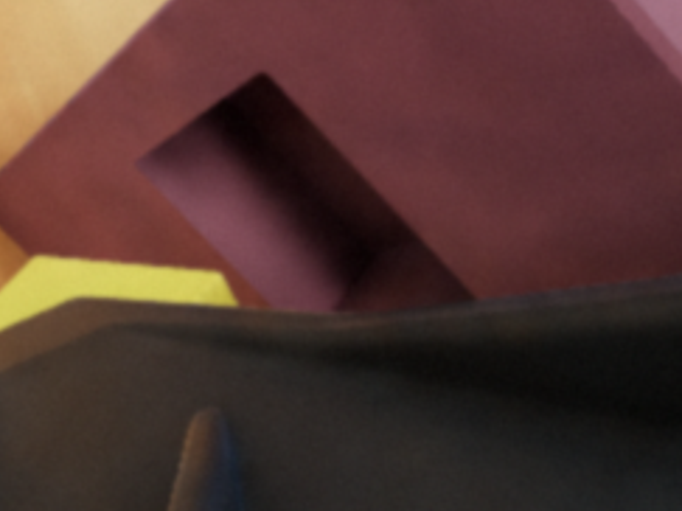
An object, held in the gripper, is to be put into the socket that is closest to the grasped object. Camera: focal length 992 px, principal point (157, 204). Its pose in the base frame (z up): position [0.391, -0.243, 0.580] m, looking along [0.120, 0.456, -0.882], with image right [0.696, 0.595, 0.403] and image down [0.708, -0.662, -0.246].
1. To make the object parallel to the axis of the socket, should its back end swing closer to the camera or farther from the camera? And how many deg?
Farther, 6 degrees
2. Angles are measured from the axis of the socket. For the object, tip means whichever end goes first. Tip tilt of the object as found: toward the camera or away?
As found, the tip is tilted 6° away from the camera.
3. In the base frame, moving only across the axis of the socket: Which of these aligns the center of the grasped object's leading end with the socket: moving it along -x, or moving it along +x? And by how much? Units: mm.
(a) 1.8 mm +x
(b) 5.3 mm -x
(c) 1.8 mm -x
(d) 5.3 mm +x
c
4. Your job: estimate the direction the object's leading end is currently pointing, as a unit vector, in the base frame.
[0.03, 0.99, -0.10]
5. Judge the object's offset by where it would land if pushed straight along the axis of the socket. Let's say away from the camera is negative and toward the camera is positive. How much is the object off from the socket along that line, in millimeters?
-7.8 mm
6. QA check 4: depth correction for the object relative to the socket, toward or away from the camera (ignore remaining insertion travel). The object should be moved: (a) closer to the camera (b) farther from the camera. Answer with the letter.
a
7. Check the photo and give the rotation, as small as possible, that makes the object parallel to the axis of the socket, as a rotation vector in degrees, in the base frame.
[5, 0, 2]
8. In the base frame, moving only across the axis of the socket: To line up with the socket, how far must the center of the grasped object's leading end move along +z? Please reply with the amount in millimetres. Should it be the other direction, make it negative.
7.6
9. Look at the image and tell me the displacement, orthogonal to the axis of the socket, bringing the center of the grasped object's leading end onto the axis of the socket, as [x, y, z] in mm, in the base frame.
[-1.8, 0.0, 7.6]
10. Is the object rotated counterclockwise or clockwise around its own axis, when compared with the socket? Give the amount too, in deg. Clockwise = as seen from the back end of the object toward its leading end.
Clockwise, 24 degrees
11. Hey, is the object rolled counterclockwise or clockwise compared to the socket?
Clockwise
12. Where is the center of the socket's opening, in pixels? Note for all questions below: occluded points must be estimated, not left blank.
(289, 227)
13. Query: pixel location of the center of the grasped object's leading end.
(178, 362)
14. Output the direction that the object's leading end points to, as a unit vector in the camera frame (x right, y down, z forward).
[0.58, -0.61, 0.54]
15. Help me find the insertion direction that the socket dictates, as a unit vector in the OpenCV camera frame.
[0.59, -0.66, 0.46]
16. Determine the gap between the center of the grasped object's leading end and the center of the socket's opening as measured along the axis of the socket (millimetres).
17.8 mm
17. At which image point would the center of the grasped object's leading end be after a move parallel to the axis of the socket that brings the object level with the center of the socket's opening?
(266, 252)
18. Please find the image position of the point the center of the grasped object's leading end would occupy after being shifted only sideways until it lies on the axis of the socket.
(197, 343)
